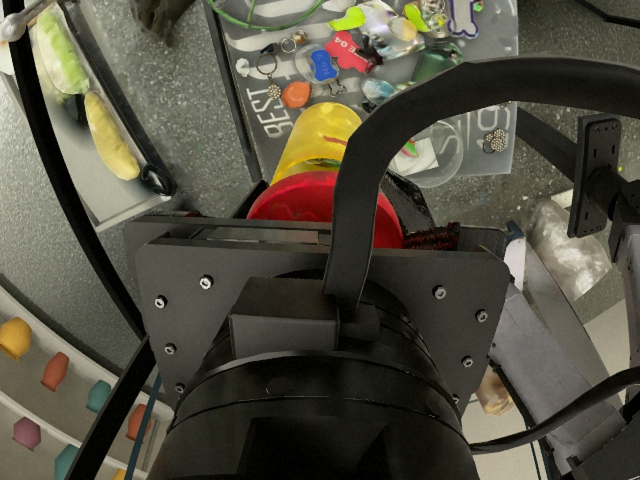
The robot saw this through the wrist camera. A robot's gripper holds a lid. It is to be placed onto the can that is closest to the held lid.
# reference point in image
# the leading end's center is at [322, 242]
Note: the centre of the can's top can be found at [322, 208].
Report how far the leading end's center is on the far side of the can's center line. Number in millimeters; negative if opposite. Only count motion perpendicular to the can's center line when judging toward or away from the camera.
-13.3
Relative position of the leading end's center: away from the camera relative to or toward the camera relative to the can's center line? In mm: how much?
toward, 13.3 mm
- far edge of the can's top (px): [319, 252]
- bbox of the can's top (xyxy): [266, 155, 378, 252]
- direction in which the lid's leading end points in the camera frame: [0.03, -0.60, 0.80]
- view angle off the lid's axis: 38°
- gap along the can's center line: 57.7 mm
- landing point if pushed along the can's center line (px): [324, 192]
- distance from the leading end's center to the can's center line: 13.4 mm
